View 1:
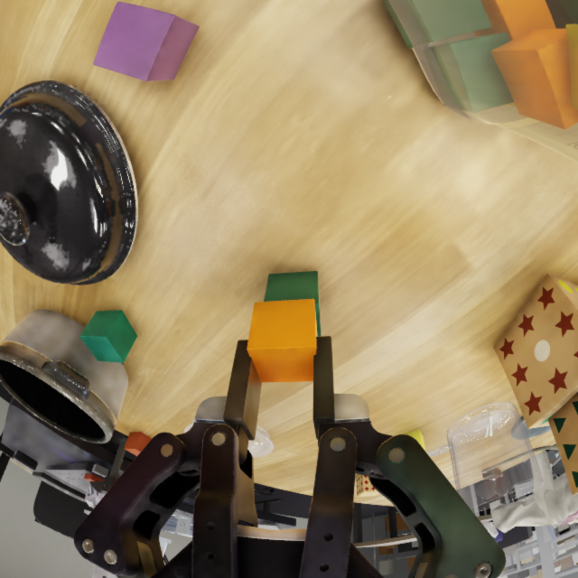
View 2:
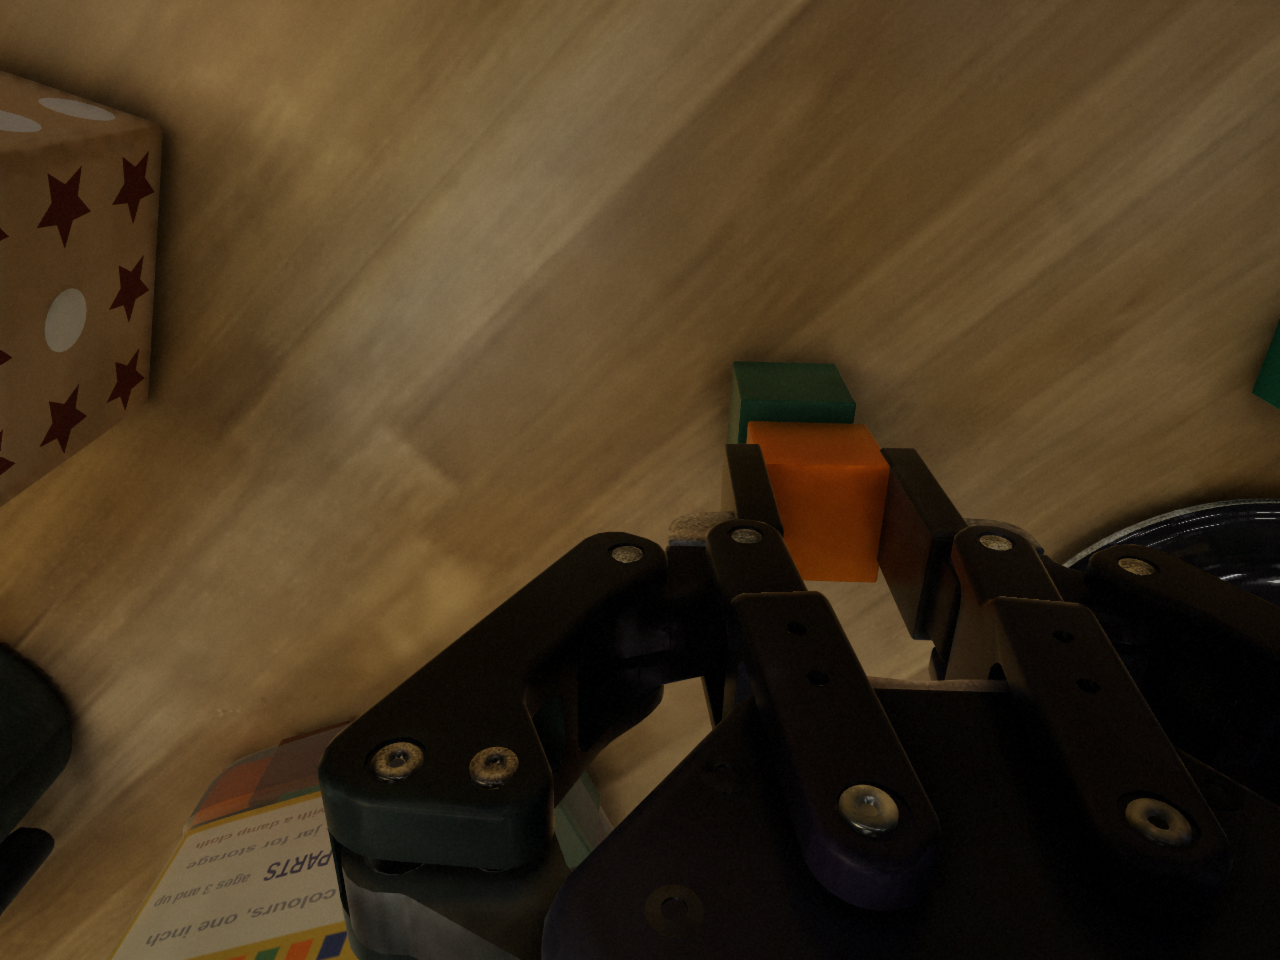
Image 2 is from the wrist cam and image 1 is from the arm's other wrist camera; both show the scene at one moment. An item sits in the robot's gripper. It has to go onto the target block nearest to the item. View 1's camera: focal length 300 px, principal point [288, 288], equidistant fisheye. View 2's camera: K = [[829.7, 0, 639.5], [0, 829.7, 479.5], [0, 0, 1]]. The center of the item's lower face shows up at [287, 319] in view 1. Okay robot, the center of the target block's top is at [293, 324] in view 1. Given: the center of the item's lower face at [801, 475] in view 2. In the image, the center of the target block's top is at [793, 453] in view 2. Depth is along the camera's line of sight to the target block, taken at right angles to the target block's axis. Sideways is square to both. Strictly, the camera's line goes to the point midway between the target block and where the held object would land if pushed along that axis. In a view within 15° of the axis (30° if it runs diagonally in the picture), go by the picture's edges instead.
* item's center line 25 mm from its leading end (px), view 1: [285, 365]
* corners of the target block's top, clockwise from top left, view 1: [262, 305], [319, 302], [321, 341], [270, 343]
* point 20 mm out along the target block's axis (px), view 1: [291, 357]
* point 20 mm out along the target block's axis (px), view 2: [806, 496]
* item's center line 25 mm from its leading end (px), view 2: [819, 524]
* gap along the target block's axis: 1.5 mm
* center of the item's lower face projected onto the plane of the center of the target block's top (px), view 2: [800, 472]
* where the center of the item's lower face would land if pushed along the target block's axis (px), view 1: [287, 317]

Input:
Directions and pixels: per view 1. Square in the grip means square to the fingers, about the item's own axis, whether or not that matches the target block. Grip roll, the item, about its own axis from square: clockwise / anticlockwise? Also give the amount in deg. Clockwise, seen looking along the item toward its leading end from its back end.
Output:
clockwise, 0.1°

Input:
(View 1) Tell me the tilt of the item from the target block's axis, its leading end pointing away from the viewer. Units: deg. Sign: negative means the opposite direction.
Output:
-4.7

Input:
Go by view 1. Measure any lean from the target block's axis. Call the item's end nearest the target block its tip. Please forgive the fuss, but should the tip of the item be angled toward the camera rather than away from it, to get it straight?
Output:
No

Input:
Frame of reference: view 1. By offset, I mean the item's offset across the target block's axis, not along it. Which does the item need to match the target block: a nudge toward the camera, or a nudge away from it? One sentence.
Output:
It needs a nudge away from the camera.

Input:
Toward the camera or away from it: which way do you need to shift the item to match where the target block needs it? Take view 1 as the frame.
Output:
Away

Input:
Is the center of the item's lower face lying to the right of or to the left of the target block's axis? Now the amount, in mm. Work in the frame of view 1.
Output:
left, 2.9 mm

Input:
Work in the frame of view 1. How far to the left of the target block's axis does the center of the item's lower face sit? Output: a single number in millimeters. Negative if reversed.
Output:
+2.9

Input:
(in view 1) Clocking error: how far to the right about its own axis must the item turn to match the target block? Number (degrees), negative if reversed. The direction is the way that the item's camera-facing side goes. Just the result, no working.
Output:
+0.1
